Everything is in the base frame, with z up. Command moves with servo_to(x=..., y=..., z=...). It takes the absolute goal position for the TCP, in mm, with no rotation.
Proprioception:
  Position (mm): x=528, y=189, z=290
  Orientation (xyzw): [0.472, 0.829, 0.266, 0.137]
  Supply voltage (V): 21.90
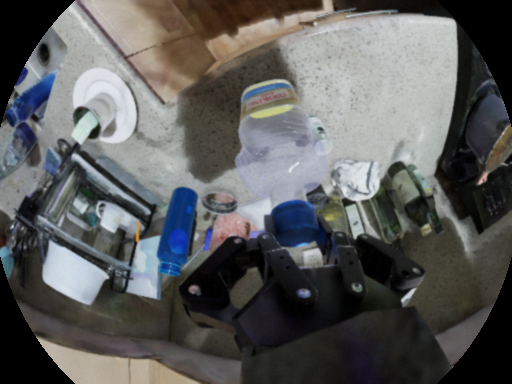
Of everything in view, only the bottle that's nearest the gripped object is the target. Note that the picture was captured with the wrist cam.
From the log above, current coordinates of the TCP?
x=528, y=189, z=290
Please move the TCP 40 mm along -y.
servo_to(x=528, y=149, z=290)
